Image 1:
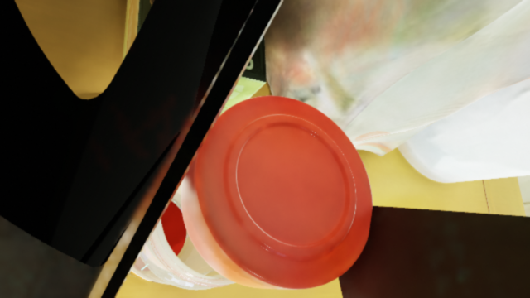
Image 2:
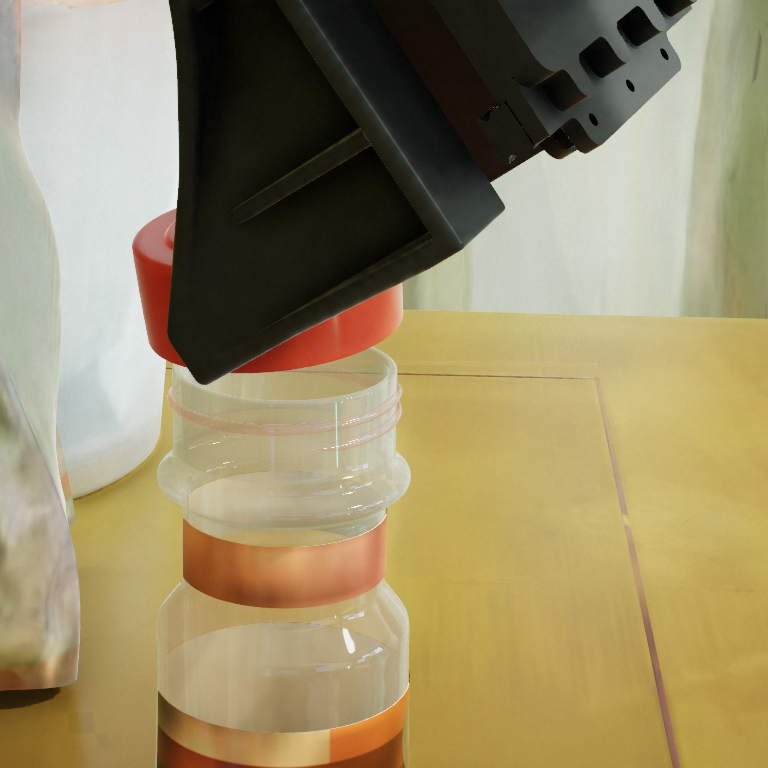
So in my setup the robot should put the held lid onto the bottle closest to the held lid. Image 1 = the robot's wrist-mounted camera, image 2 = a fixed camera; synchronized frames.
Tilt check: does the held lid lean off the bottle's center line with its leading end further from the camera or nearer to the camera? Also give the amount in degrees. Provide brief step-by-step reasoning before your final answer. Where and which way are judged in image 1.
Leading end at (262, 200)
20 mm back along its center line: (293, 182)
If it were straight, that would be at (298, 190)
The difference has a component of 1.5 px nearer to the camera
At about 3.09 px/mm, that's 1.5 / 3.09 = 0.5 mm
Its tail end leans asin(0.5 / 20) = 1° that way, so its leading end points further from the camera
Final answer: further, 1 degree

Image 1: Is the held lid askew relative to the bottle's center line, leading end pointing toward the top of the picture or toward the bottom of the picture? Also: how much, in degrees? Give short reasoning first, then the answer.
Leading end at (262, 200)
20 mm back along its center line: (293, 182)
If it were straight, that would be at (298, 190)
The difference has a component of 9.2 px toward the top of the picture
At about 3.81 px/mm, that's 9.2 / 3.81 = 2.4 mm
Its tail end leans asin(2.4 / 20) = 7° that way, so its leading end points toward the bottom of the picture
Final answer: down, 7 degrees

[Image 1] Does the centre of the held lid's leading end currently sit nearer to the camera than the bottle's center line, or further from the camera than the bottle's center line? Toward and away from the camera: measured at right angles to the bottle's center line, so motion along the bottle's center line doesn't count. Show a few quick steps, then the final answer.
Image 1: leading end at (262, 200), bottle at (227, 208)
Image 2: leading end at (275, 325), bottle at (285, 365)
Let g be the gap along the axis, d the offset away from image 1's camera, and s the offset downward in image 1
s ≈ 0.6 mm
In image 1 it looks 11.1 mm out along the axis: 0.4 g + 0.92 d - 0.01 s = 11.1
In image 2 it looks 7.9 mm out along the axis: 0.95 g + 0.3 d + 0.08 s = 7.9
Solving: g = 5.2 mm, d = 9.8 mm
Final answer: further
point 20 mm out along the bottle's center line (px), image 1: (256, 200)
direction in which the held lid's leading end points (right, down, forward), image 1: [-0.42, 0.37, 0.83]
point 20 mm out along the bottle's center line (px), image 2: (285, 267)
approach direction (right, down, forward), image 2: [-0.02, 0.95, 0.32]
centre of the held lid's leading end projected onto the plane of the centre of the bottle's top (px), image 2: (275, 350)
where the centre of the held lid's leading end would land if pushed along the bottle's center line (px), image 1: (255, 202)

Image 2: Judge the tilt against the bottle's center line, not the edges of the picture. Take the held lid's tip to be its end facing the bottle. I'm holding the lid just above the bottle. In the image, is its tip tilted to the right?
Yes
